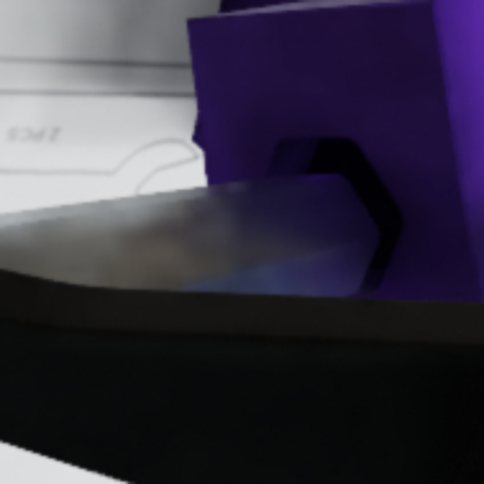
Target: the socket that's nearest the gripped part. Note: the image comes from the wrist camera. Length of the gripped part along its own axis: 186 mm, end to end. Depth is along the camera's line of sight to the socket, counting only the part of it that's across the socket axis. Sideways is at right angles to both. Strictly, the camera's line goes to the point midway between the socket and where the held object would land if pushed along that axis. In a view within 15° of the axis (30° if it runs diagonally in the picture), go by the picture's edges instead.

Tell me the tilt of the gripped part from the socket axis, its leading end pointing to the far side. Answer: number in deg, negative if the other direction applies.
8
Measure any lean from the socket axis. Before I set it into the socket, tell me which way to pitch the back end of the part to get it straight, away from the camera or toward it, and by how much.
Away from the camera by 8°
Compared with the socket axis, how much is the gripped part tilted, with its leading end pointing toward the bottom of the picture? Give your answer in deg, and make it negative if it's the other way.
5
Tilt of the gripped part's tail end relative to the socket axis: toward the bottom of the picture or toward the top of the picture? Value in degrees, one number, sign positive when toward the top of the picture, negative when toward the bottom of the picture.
5
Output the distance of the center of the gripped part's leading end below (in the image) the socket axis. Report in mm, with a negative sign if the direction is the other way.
2.0
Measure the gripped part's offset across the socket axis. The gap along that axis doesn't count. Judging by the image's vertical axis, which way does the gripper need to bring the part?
Up
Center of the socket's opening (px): (325,214)
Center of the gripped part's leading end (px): (320,233)
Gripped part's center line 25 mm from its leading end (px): (236,252)
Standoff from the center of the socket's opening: 3.0 mm
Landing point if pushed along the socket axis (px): (330,228)
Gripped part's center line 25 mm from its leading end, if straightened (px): (222,276)
